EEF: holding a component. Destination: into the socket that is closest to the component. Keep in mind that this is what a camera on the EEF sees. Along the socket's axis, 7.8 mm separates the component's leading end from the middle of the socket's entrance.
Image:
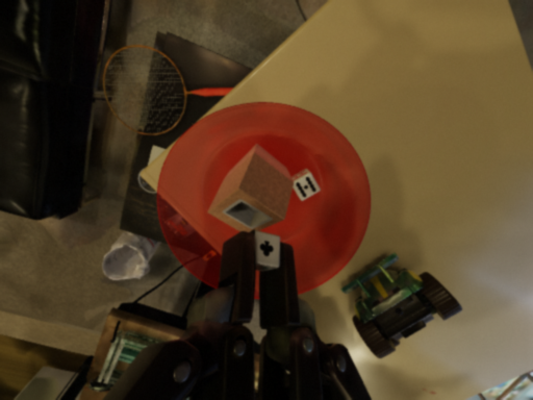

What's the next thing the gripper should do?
Swing the component's back end 12.2 degrees to the left and 7.5 degrees nearer to the camera, pivoting on its leading end. Turn it 6.0 degrees clockwise, as seen from its back end. Shift the component 10 mm to the left and 2 mm nearer to the camera. Then push it straight in.
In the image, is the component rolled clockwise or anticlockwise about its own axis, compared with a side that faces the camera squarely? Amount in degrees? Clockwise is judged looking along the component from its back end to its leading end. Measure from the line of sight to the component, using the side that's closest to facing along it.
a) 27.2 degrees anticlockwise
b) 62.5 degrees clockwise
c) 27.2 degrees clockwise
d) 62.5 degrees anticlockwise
c
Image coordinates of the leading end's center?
(259, 235)
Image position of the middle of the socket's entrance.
(246, 215)
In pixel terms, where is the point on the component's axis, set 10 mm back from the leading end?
(257, 255)
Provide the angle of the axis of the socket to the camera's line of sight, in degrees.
59.9
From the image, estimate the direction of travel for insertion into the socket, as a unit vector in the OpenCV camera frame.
[0.25, -0.77, 0.58]
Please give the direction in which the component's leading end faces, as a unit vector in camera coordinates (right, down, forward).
[0.07, -0.89, 0.45]
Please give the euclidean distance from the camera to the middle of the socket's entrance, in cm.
12.1 cm
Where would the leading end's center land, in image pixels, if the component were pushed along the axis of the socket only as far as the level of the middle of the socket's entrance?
(263, 223)
